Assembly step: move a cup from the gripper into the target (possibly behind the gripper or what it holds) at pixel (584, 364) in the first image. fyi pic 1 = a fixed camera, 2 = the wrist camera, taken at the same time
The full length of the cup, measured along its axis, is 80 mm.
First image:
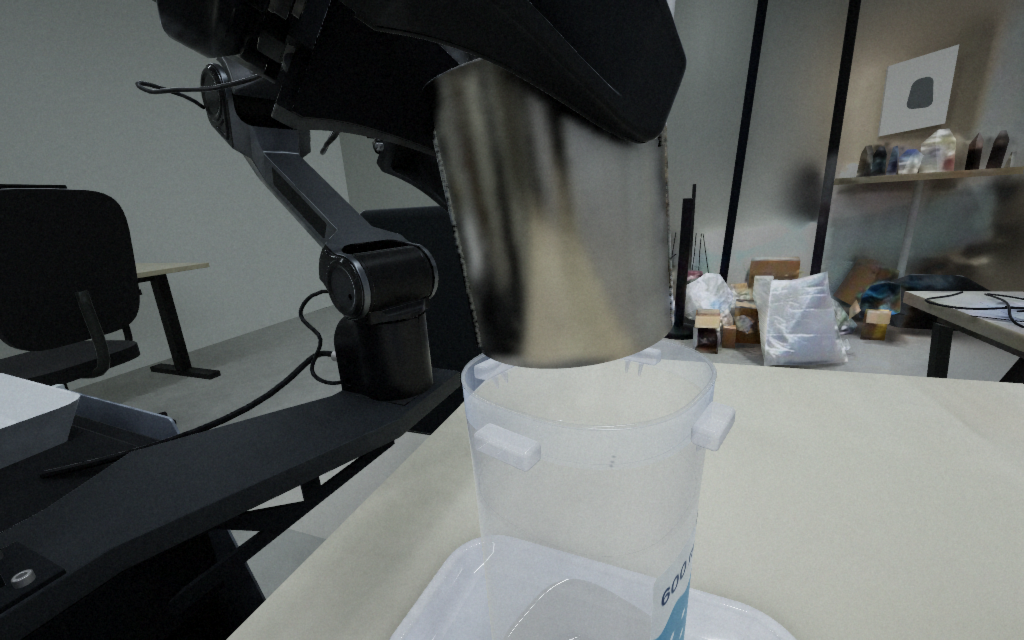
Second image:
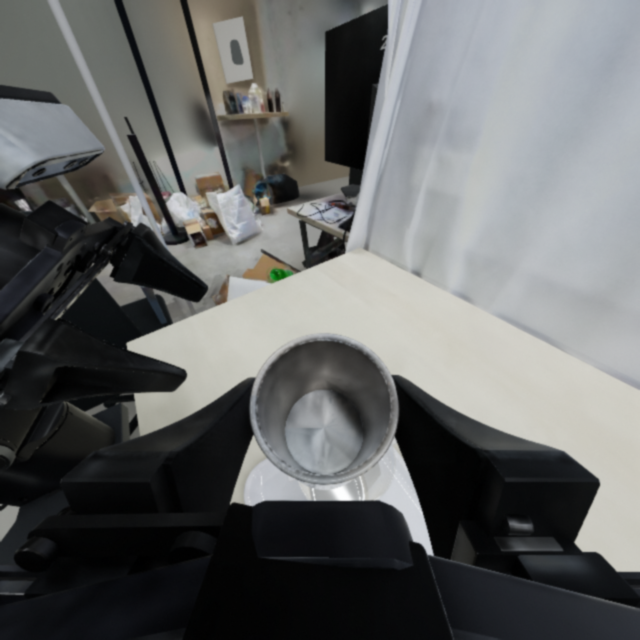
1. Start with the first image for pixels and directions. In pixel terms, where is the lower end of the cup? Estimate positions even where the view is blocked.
x=570, y=322

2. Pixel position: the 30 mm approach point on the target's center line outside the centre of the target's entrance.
x=583, y=275

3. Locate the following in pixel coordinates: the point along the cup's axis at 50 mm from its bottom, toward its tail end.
x=552, y=177

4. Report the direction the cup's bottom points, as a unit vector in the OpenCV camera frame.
[0.17, 0.93, 0.34]

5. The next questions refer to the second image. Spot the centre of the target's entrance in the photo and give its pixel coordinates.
x=340, y=444

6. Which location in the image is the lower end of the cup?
x=324, y=432

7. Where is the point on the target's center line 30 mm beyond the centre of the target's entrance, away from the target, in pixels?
x=342, y=429

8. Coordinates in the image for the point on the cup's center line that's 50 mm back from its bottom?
x=324, y=412

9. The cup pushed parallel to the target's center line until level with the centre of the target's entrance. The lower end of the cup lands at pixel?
x=324, y=437

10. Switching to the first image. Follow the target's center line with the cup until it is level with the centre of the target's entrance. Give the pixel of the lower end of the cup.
x=571, y=351

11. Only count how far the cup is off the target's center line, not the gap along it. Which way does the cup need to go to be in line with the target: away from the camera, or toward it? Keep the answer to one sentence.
It needs to go toward the camera.

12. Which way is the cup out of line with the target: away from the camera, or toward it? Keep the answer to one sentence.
It is out of line away from the camera.

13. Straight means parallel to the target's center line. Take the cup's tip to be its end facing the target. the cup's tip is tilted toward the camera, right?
no

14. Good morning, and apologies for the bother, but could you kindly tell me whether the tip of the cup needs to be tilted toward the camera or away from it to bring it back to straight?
Toward

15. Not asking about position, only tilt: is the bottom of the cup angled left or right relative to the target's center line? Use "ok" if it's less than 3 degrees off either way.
right

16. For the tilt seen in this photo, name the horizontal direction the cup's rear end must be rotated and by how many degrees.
Right, 6°

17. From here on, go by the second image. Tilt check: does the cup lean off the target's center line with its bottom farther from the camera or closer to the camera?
farther

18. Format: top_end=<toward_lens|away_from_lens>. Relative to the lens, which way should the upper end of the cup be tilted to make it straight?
top_end=away_from_lens
